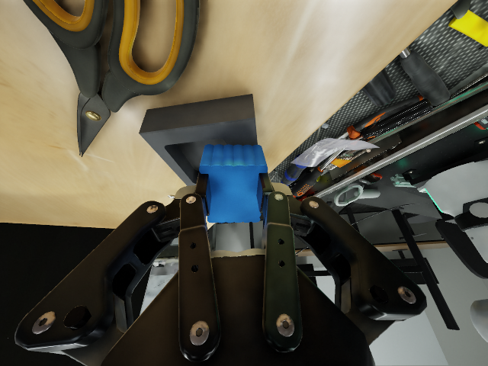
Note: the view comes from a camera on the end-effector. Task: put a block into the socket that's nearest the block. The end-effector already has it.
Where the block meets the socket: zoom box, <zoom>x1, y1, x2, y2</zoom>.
<zoom>160, 50, 360, 250</zoom>
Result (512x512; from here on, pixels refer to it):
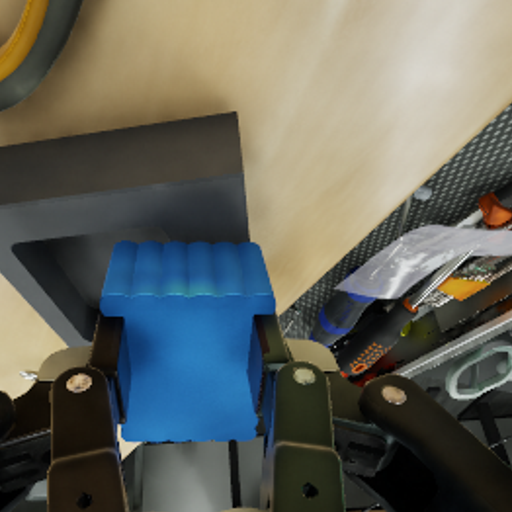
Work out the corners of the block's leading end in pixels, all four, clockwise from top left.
[111, 239], [264, 239], [246, 381], [129, 384]
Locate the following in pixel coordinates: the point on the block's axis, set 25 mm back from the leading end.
[191, 372]
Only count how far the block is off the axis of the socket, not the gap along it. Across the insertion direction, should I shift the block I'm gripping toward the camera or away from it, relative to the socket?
I should shift it away from the camera.
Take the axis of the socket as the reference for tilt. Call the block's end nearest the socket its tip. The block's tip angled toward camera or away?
away
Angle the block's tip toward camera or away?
toward
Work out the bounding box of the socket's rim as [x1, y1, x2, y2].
[5, 224, 200, 344]
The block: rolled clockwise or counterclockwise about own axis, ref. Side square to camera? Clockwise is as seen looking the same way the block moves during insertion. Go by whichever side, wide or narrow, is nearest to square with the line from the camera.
Clockwise
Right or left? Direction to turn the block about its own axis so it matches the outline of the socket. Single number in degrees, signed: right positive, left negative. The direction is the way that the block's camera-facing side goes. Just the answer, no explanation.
-11
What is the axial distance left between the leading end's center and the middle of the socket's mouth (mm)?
13 mm
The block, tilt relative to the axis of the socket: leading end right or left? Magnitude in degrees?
Right, 1°
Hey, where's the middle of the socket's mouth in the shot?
[119, 296]
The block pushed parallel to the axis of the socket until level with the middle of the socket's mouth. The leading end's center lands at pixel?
[188, 289]
